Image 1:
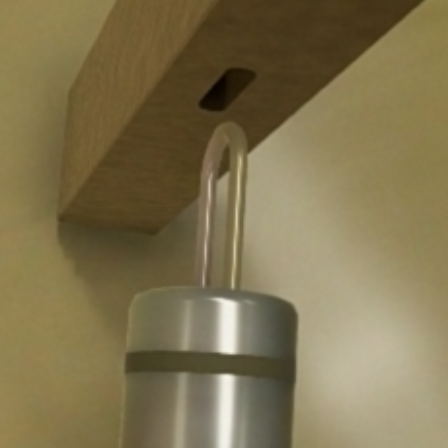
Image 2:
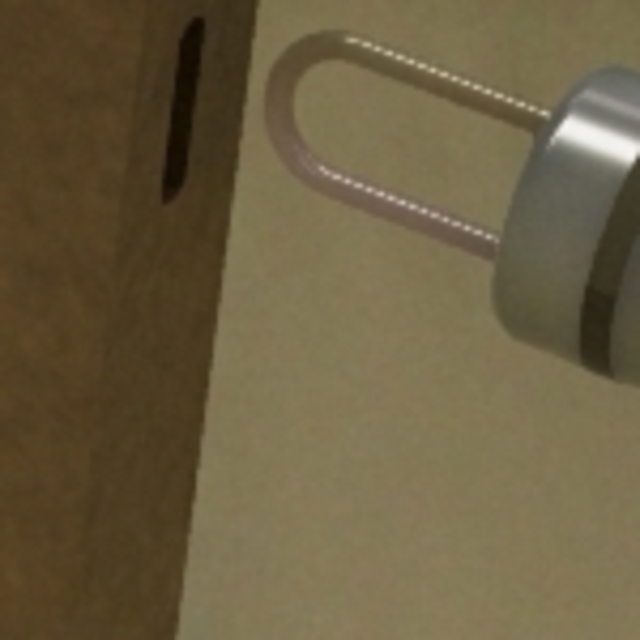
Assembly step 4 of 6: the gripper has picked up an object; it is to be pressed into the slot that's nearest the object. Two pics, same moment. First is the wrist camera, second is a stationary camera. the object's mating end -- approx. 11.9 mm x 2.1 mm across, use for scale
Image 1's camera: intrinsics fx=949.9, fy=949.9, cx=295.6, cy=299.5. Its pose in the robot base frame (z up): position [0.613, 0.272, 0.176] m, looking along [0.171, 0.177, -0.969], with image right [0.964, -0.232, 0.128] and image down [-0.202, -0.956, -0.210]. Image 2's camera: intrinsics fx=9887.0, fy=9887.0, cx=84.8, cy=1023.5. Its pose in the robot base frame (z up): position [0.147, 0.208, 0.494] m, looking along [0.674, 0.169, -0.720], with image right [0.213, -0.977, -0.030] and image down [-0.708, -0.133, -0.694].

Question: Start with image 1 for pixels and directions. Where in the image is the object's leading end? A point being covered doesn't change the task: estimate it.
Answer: [226, 123]
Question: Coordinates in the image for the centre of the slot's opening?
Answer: [225, 90]
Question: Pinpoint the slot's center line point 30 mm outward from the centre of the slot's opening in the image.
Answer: [212, 331]
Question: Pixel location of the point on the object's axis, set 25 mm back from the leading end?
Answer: [212, 336]
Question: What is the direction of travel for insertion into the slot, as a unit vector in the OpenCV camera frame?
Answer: [0.04, -0.98, 0.22]
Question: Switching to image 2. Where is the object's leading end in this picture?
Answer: [265, 85]
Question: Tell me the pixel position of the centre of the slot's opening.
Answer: [182, 110]
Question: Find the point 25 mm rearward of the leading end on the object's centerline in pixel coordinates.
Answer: [609, 219]
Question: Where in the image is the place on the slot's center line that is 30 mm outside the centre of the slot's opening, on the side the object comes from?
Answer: [593, 243]
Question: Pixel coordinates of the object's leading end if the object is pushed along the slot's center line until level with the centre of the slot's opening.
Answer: [181, 58]
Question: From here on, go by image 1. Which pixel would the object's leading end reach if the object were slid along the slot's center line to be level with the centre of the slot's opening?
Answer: [228, 74]
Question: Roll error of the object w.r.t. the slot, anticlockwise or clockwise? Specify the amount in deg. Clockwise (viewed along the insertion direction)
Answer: clockwise, 1°
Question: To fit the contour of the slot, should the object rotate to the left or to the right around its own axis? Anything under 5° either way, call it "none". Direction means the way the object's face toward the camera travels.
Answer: none
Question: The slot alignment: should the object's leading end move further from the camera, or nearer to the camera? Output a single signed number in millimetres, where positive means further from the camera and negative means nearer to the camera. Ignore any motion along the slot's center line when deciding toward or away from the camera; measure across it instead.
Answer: 4.4
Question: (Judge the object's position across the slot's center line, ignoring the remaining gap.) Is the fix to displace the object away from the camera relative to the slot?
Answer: Yes
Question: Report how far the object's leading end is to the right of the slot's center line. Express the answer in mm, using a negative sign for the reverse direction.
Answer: 0.3
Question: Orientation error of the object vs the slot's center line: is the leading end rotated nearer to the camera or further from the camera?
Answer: nearer
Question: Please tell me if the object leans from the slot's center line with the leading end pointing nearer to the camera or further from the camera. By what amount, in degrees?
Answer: nearer, 5°
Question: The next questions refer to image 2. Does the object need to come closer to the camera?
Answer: No.
